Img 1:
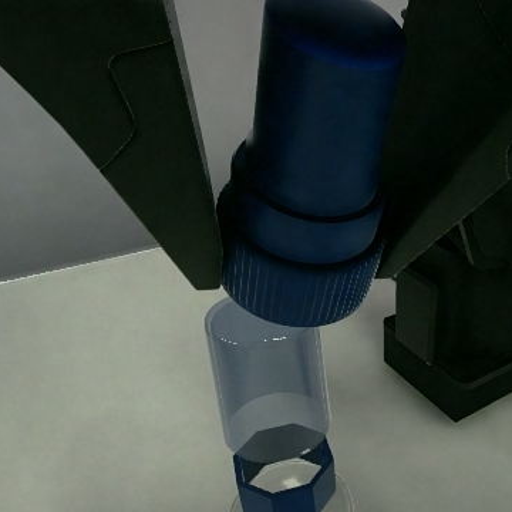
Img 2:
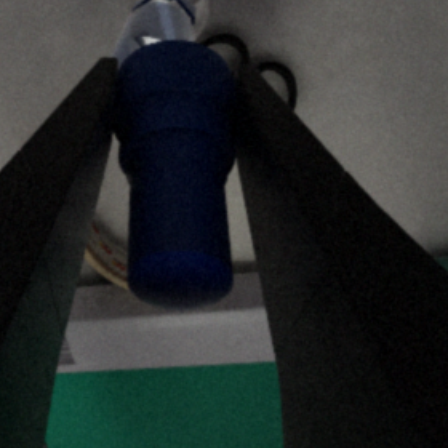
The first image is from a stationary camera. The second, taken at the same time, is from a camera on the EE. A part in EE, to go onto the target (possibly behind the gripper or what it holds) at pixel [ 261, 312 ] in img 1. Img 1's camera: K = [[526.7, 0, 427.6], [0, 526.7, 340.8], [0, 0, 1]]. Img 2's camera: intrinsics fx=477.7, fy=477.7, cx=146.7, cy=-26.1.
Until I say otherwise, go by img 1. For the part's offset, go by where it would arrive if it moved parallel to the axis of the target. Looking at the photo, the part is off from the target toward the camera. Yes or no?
No
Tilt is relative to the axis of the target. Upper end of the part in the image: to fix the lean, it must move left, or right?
left
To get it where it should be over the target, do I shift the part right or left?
left
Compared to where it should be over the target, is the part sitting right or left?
right
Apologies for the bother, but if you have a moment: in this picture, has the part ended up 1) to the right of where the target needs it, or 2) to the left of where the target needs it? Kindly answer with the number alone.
1
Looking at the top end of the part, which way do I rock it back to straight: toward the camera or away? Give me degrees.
Away from the camera, 21°
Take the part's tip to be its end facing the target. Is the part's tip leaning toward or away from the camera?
It's leaning away from the camera.
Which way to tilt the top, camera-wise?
Away from the camera.
